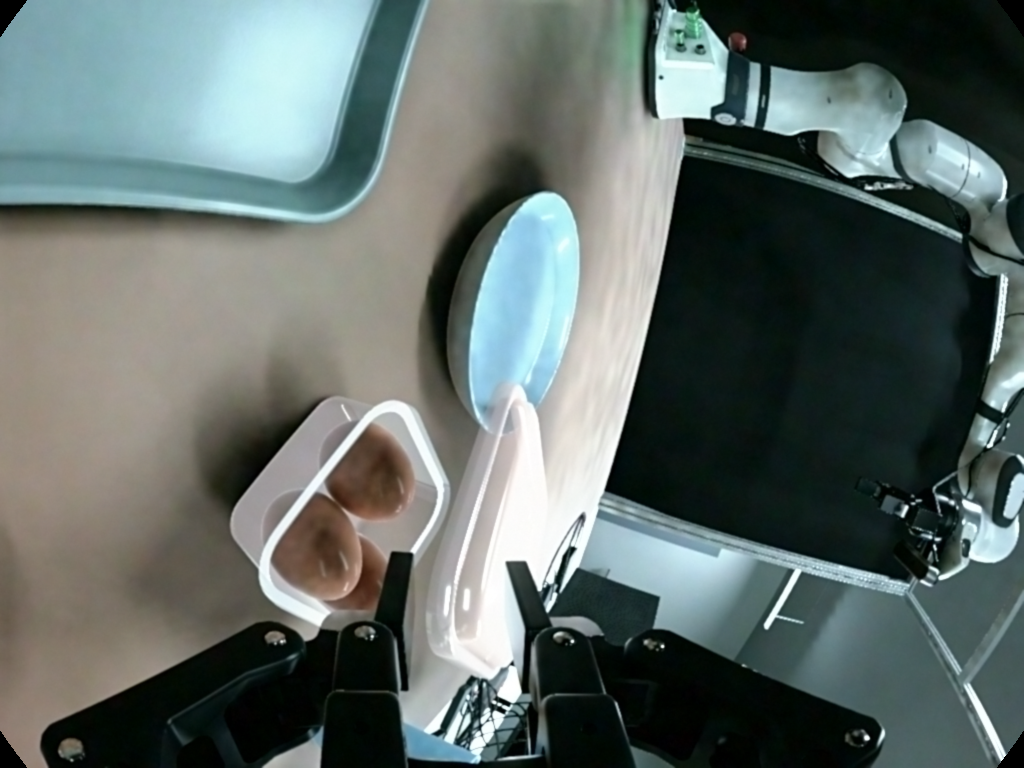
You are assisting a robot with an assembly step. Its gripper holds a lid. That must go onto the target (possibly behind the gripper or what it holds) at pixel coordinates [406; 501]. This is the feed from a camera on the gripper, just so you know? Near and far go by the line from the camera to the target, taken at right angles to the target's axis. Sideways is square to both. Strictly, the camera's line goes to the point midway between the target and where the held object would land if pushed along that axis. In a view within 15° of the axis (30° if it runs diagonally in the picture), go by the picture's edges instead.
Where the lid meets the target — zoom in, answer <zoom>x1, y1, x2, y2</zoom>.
<zoom>280, 288, 760, 768</zoom>
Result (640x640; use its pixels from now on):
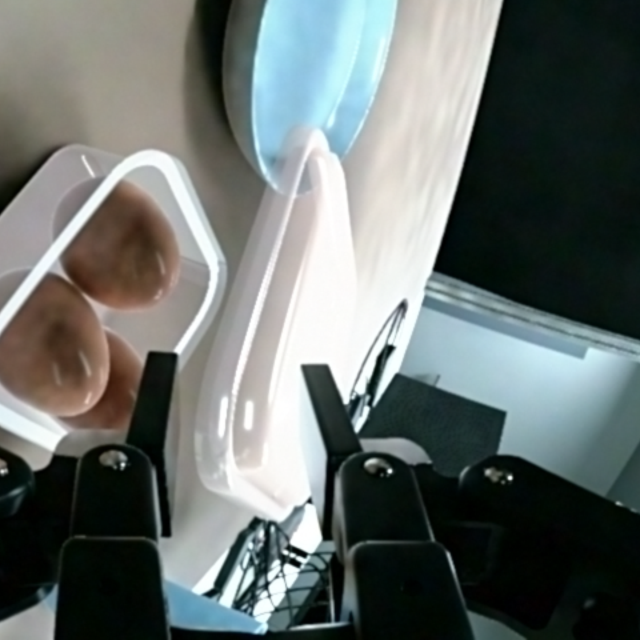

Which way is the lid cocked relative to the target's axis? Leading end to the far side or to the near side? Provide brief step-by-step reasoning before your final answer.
Leading end at (284, 340)
10 mm back along its center line: (318, 346)
If it were straight, that would be at (315, 354)
The difference has a component of 0.4 px to the far side
At about 0.81 px/mm, that's 0.4 / 0.81 = 0.5 mm
Its back end leans asin(0.5 / 10) = 3° that way, so its leading end points to the near side
So: Near side

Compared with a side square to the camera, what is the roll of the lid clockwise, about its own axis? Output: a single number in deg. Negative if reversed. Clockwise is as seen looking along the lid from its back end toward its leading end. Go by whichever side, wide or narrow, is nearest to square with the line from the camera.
22

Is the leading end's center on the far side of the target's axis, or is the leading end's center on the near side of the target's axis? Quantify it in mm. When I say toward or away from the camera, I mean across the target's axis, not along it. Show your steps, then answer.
Leading end at (284, 340), target at (168, 284)
Gap along the axis ≈ 41.5 mm
Pushed straight on, it lands at (171, 286)
Its miss has a component of 3.3 px to the far side
Scale that way ≈ 1.55 px/mm
Offset = 3.3 / 1.55 = 2.1 mm
So: Far side, 2.1 mm

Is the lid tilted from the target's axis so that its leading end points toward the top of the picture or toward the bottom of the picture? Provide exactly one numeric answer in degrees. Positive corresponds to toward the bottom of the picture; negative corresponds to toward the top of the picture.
15

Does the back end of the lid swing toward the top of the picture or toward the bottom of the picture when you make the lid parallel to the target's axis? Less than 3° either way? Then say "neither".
Down

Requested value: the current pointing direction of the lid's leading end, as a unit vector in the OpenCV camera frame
[-0.97, -0.07, 0.24]
